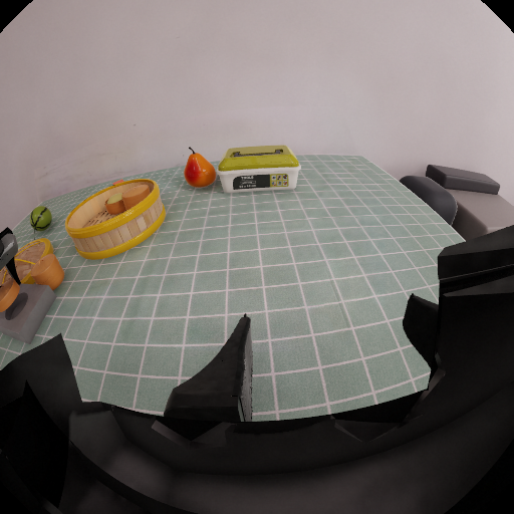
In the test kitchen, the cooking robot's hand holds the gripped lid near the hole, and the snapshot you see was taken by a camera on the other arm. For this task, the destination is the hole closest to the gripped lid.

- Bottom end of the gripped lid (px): (8, 298)
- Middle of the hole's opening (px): (16, 305)
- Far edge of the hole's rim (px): (11, 300)
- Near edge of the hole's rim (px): (21, 311)
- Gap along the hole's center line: 19.1 mm
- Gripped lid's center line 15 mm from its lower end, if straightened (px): (3, 292)
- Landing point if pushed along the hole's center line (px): (15, 306)
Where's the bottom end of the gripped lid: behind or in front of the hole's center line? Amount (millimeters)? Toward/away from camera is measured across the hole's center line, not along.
Hard to tell from this view: somewhere between 11.0 mm in front and 8.0 mm behind. A closer look or another angle would help.
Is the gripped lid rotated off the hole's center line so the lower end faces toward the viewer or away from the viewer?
Toward
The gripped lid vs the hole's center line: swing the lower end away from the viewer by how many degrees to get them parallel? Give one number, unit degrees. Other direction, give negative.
3
